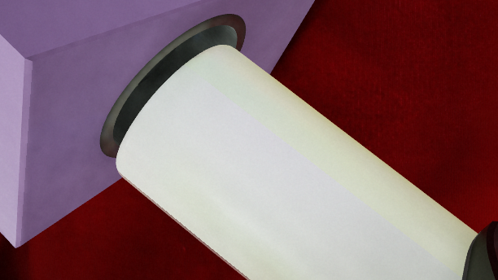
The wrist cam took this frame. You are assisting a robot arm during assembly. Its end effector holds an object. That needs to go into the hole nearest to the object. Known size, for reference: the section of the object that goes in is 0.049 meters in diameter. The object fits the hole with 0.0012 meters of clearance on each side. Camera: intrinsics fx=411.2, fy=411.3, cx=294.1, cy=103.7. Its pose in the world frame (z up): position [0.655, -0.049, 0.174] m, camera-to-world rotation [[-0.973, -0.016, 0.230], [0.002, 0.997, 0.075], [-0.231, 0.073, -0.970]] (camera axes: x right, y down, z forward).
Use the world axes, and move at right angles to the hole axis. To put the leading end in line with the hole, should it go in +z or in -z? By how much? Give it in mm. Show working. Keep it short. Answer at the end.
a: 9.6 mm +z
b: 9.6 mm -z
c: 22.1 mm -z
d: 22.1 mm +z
Move down in the image ≈ -5.1 mm, along [0.60, 0.70, 0.38]
Move away from the camera ≈ 8.2 mm, along [0.25, 0.29, -0.93]
z: -5.1 × 0.38 + 8.2 × -0.93 = -9.6 mm
Final answer: b
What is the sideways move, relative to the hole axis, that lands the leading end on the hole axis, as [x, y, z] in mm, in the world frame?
[-1.0, -1.2, -9.5]
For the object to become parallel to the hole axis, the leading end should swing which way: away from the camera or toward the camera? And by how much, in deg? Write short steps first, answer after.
If it were straight, the object would be seen about 72° from end-on
It's seen about 72° from end-on
Its tail end leans 72 - 72 = 0°
Final answer: 0°
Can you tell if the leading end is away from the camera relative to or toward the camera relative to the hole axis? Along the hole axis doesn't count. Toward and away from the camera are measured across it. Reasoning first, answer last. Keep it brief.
Leading end at (178, 108), hole at (180, 88)
Gap along the axis ≈ 6.9 mm
Pushed straight in, it lands at (162, 93)
Its miss has a component of 9.6 px toward the camera
Scale that way ≈ 1.17 px/mm
Offset = 9.6 / 1.17 = 8.2 mm
Final answer: Toward
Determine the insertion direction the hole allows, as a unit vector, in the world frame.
[0.76, -0.65, 0.00]
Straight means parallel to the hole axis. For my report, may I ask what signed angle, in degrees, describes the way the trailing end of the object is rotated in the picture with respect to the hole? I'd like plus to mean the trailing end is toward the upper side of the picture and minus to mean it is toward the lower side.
+4°
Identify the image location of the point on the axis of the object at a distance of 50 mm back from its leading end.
(311, 214)
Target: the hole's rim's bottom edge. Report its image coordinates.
(121, 147)
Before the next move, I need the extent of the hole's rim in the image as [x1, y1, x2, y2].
[113, 25, 237, 147]
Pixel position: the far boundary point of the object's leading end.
(195, 122)
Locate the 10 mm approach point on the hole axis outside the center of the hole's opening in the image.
(203, 108)
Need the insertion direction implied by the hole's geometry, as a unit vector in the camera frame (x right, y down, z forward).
[-0.74, -0.66, 0.13]
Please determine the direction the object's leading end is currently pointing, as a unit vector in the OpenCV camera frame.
[-0.79, -0.60, 0.10]
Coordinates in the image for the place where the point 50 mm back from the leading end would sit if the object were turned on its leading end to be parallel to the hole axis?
(303, 225)
